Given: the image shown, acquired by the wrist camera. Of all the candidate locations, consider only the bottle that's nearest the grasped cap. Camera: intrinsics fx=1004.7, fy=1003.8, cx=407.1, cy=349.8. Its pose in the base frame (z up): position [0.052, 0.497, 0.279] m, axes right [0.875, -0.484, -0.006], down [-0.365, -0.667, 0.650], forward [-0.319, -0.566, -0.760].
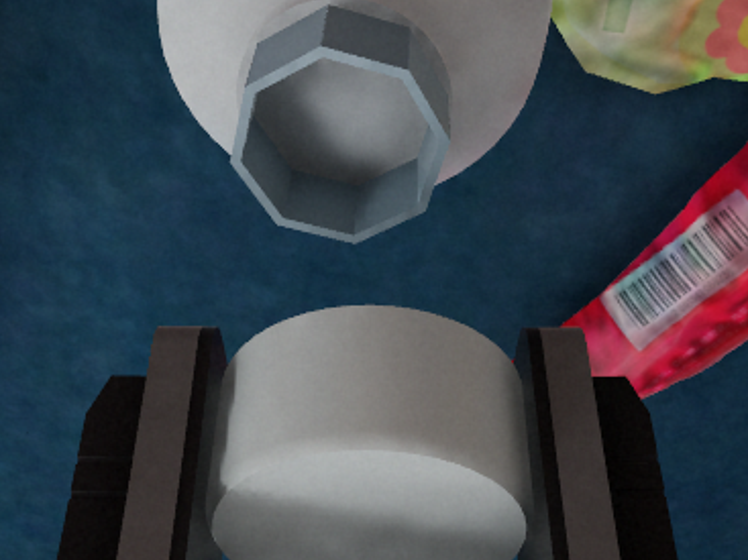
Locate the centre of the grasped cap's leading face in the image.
(372, 404)
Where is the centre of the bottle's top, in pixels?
(338, 151)
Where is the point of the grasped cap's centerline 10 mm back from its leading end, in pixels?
(370, 476)
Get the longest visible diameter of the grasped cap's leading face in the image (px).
303
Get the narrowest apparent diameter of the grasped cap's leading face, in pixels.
177
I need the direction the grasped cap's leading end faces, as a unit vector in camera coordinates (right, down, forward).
[0.00, -0.78, 0.63]
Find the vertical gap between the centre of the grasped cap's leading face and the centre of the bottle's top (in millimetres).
35.5
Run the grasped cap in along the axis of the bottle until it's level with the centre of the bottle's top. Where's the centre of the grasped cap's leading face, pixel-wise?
(380, 237)
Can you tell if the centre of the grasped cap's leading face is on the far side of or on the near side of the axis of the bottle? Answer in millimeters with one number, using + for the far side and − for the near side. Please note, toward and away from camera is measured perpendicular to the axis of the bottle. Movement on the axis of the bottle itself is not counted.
13.5
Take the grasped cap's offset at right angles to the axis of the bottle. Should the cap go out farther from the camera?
No
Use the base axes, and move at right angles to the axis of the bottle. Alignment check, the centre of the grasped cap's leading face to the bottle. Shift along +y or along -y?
+y
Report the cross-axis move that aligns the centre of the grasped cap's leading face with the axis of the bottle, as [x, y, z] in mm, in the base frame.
[2.1, 15.0, 0.0]
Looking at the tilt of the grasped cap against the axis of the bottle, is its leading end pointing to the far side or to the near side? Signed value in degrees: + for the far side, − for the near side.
-11
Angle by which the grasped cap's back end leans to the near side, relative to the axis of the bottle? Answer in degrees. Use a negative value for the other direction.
-11
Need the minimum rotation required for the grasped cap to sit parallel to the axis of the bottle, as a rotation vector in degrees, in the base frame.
[-10, 5, 0]
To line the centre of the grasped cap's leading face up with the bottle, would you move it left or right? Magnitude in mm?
6.8 mm left
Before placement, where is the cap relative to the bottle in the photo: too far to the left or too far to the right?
It's too far to the right.
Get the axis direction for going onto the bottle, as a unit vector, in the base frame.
[0.00, 0.00, -1.00]
